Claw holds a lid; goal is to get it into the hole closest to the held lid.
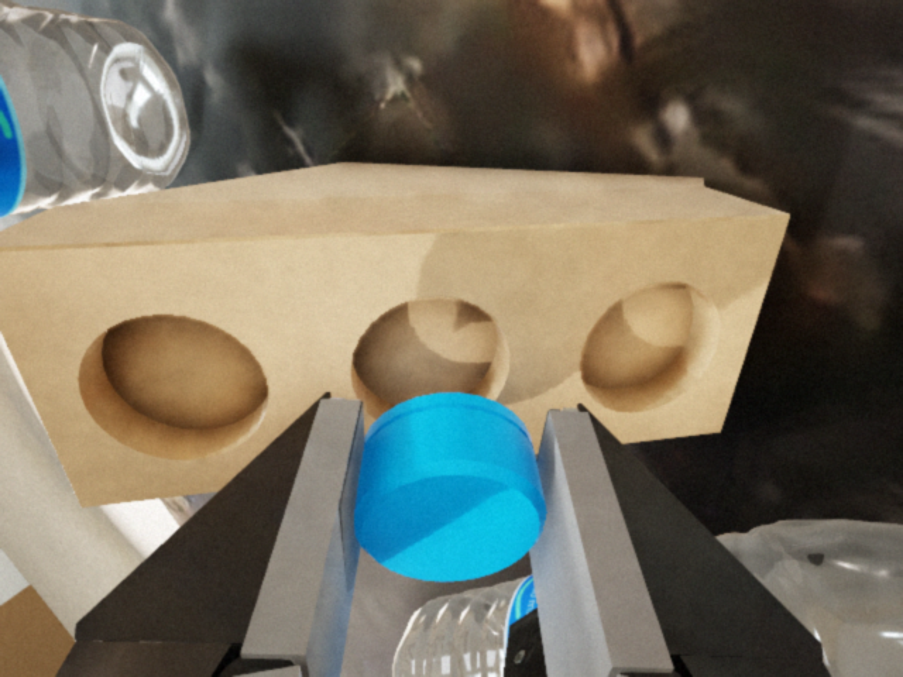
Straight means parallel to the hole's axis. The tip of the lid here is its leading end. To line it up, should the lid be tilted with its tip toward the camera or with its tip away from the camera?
Tilt it 6° with its tip away from the camera.

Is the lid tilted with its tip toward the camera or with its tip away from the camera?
It's tilted 6° with its tip toward the camera.

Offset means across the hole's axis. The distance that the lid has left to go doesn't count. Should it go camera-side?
Yes.

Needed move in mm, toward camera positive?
8.9 mm

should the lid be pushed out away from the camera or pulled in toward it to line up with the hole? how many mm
pulled in toward the camera, 8.9 mm

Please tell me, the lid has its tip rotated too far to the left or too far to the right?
Too far to the right.

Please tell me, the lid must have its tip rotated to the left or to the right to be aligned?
To the left.
